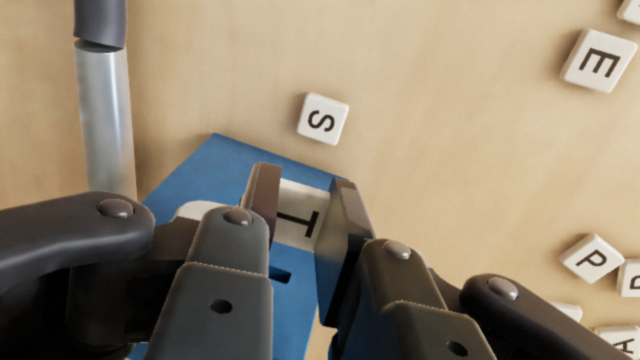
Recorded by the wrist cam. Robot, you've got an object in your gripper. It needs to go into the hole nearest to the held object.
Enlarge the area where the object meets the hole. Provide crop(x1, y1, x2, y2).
crop(200, 160, 370, 330)
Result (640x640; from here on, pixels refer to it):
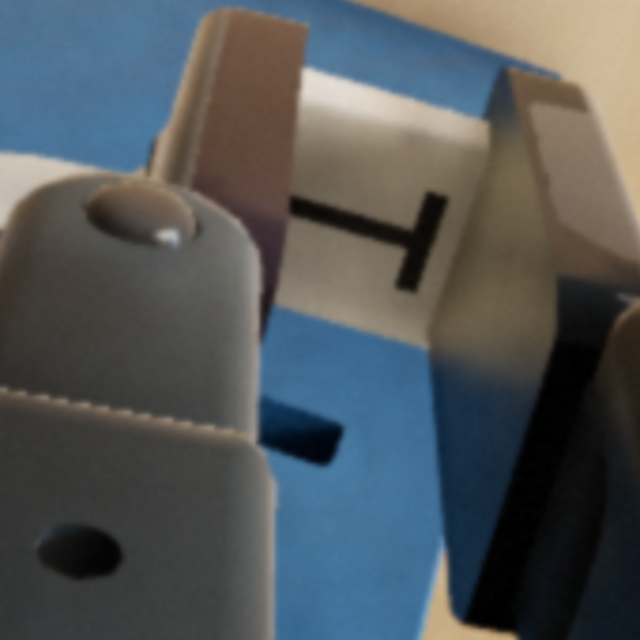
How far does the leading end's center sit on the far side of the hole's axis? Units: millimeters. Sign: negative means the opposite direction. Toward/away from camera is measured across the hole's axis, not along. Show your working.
Leading end at x=330, y=309, hole at x=222, y=406
Gap along the axis ≈ 16.1 mm
Pushed straight in, it lands at x=281, y=459
Its miss has a component of 33.4 px toward the camera
Scale that way ≈ 8.48 px/mm
Offset = 33.4 / 8.48 = 3.9 mm
So: -3.9
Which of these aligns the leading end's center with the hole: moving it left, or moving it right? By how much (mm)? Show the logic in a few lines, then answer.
Leading end at x=330, y=309, hole at x=222, y=406
Gap along the axis ≈ 16.1 mm
Pushed straight in, it lands at x=281, y=459
Its miss has a component of 71.7 px right
Scale that way ≈ 12.16 px/mm
Offset = 71.7 / 12.16 = 5.9 mm
So: Left, 5.9 mm
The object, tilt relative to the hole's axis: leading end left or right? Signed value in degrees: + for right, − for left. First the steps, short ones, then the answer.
Leading end at x=330, y=309
10 mm back along its center line: x=363, y=205
If it were straight, that would be at x=364, y=206
The difference has a component of 1.7 px left
At about 13.55 px/mm, that's 1.7 / 13.55 = 0.1 mm
Its back end leans asin(0.1 / 10) = 1° that way, so its leading end points right
So: 1
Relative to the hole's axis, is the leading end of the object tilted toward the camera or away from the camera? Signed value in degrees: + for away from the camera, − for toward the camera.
0
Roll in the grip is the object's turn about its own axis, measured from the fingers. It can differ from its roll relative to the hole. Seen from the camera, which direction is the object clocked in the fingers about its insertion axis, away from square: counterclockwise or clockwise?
clockwise
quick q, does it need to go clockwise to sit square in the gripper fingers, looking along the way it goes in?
no
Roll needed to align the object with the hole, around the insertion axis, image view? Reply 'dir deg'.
cw 5
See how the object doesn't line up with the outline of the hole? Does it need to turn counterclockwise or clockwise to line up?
clockwise
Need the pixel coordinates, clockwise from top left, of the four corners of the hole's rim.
x=119, y=345, x=345, y=425, x=329, y=470, x=95, y=386
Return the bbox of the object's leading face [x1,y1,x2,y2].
[207, 259, 450, 360]
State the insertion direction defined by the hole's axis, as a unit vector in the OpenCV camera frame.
[-0.28, 0.82, 0.49]
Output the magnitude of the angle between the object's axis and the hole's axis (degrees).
1 degree
